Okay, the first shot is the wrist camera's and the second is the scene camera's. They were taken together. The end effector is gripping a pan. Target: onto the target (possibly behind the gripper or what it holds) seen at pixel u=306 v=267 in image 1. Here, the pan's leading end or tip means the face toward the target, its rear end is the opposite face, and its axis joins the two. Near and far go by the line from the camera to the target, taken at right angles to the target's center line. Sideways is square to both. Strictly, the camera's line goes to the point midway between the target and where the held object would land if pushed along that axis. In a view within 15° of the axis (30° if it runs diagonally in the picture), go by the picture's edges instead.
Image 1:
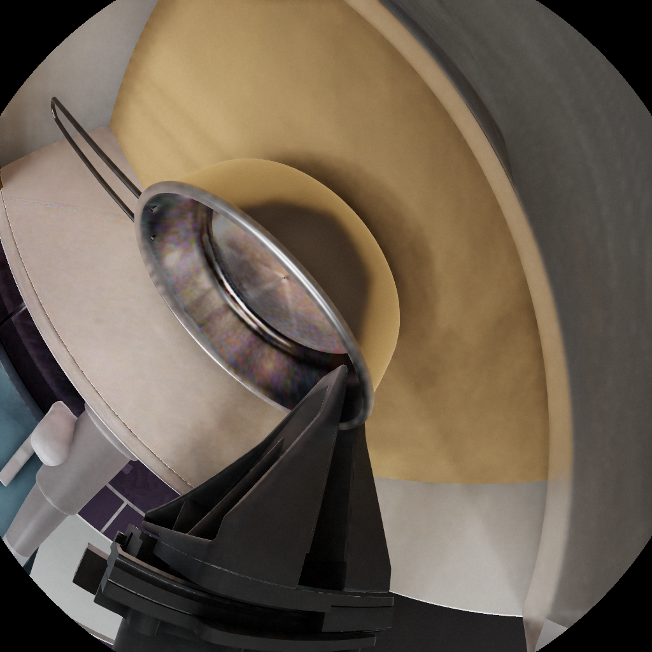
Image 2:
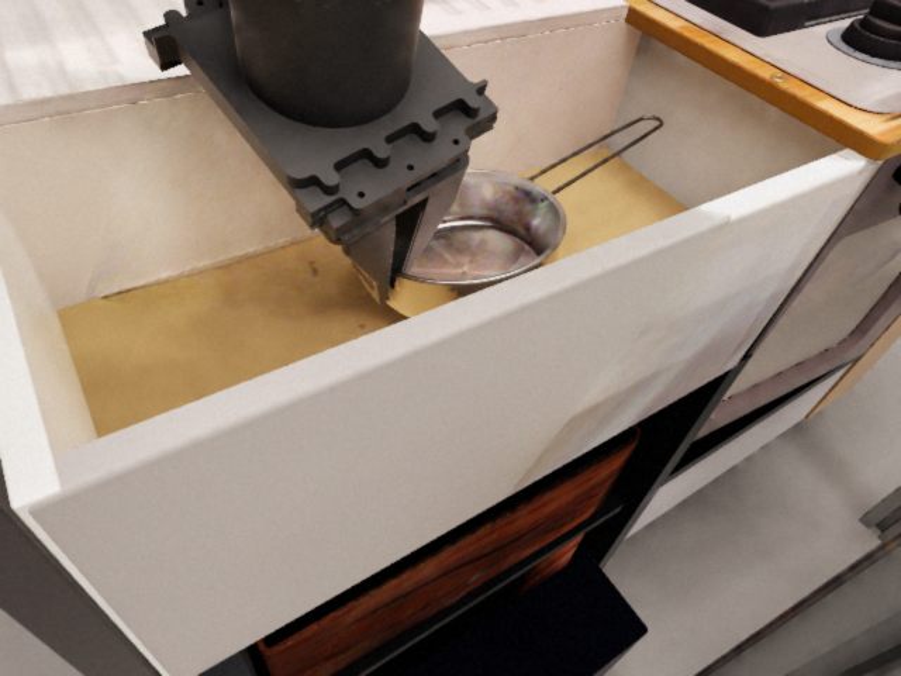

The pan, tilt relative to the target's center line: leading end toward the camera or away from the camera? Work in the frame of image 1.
toward
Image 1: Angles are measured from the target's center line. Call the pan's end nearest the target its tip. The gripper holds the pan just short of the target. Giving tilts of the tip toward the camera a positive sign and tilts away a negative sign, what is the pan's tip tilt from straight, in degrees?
+9°
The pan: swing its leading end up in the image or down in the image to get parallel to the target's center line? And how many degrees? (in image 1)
down, 4°
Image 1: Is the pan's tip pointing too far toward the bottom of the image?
No
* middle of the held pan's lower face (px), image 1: x=285, y=276
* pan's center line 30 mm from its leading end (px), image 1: x=229, y=330
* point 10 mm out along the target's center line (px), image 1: x=292, y=279
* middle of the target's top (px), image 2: x=457, y=291
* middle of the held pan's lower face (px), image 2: x=463, y=272
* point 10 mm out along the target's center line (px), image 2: x=459, y=276
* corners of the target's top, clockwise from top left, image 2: x=54, y=309, x=604, y=146, x=781, y=276, x=148, y=594
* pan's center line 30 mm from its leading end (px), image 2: x=460, y=221
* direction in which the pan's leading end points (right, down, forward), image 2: [0.06, 0.73, 0.68]
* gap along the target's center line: 11.9 mm
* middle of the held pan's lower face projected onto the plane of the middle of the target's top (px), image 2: x=460, y=289
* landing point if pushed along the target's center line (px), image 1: x=302, y=263
